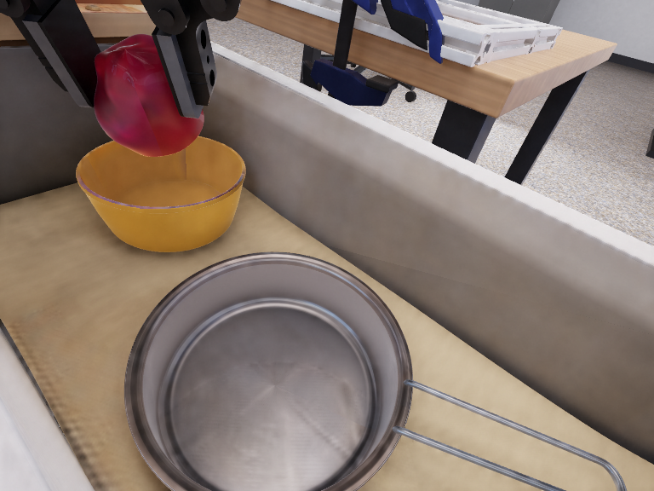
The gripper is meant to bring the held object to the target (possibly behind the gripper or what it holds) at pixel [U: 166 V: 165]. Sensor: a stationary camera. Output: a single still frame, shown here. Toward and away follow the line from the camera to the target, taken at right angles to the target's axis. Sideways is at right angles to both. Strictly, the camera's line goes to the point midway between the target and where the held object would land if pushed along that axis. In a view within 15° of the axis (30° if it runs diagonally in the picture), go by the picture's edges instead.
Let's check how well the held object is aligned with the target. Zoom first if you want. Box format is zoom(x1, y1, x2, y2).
zoom(0, 0, 350, 350)
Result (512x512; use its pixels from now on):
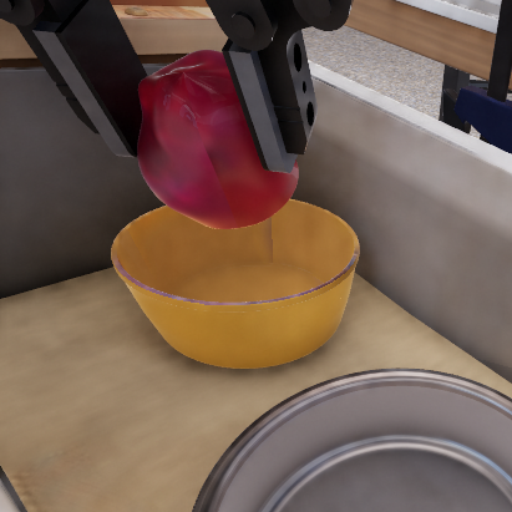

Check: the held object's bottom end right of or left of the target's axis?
left

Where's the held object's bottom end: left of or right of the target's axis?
left

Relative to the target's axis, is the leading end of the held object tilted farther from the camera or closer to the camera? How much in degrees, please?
31.3° farther

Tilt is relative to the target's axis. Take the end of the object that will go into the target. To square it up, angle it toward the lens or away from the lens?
Toward the lens

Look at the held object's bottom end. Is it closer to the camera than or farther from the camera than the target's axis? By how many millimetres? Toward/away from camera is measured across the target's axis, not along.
0.8 mm closer

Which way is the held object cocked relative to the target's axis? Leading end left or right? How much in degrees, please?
8.5° right

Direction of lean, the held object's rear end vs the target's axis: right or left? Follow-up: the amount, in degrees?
8.5° left
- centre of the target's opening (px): (244, 242)
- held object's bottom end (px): (231, 173)
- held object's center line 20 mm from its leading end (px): (214, 132)
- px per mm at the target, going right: 3.0
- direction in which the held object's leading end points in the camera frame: [-0.19, 0.29, 0.94]

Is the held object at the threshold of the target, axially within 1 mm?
no
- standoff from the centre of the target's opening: 26.0 mm
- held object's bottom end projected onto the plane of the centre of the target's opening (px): (241, 243)
